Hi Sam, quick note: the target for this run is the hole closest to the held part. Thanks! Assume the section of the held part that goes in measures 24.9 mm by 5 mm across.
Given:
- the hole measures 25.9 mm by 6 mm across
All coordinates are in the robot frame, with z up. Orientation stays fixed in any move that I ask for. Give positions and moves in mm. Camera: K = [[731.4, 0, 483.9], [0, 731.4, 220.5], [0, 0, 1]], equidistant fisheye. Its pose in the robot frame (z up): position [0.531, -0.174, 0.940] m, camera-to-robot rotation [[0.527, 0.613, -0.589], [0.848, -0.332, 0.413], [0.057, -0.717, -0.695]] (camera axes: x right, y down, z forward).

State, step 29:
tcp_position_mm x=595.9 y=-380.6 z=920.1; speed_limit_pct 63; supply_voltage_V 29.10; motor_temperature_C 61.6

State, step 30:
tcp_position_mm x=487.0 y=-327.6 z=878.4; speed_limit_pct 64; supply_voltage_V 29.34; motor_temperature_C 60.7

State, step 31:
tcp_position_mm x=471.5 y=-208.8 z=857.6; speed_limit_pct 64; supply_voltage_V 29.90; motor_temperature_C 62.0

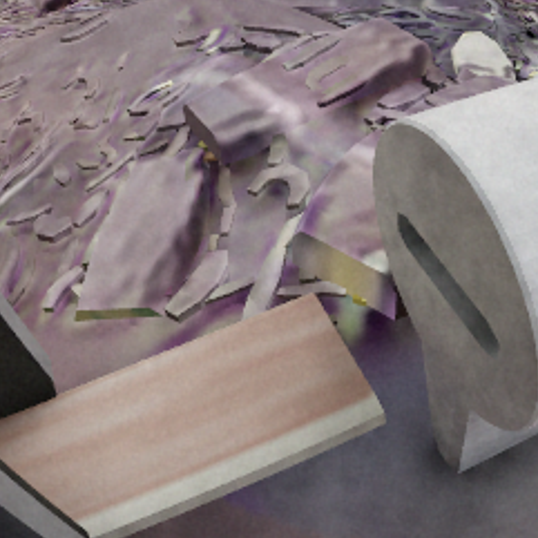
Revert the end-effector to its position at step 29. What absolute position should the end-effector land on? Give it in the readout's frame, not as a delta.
x=595.9 y=-380.6 z=920.1

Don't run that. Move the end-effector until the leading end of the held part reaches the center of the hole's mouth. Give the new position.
x=478.4 y=-196.7 z=873.9
